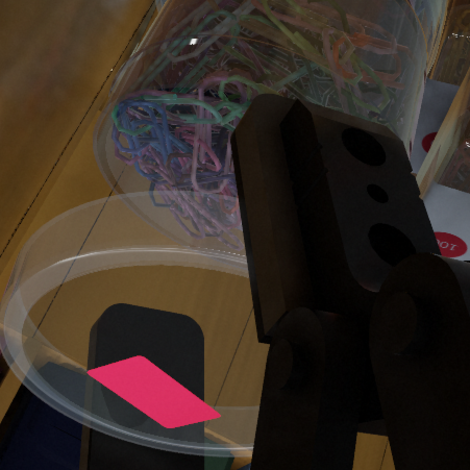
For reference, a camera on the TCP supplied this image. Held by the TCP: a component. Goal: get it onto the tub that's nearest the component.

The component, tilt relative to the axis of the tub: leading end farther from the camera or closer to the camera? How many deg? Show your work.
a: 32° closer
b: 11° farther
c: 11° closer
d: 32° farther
If it were straight, the component would be seen about 68° from end-on
It's seen about 57° from end-on
Its rear end leans 68 - 57 = 11° closer to the camera, so its leading end points farther from the camera
=> b
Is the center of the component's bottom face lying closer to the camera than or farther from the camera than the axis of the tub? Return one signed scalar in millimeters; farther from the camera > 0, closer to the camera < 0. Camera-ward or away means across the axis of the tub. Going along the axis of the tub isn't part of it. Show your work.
Leading end at (199,318), tub at (236,195)
Gap along the axis ≈ 28.3 mm
Pushed straight on, it lands at (252,180)
Its miss has a component of 19.8 px closer to the camera
Scale that way ≈ 2.94 px/mm
Offset = 19.8 / 2.94 = 6.7 mm
=> -6.7
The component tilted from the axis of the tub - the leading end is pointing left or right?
left
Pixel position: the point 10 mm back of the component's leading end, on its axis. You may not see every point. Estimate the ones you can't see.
(191,372)
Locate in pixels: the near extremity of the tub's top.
(267,112)
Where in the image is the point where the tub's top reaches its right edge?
(369,246)
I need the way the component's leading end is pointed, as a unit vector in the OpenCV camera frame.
[0.11, -0.75, 0.65]
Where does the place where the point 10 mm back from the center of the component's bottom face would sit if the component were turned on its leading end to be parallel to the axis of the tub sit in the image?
(177,374)
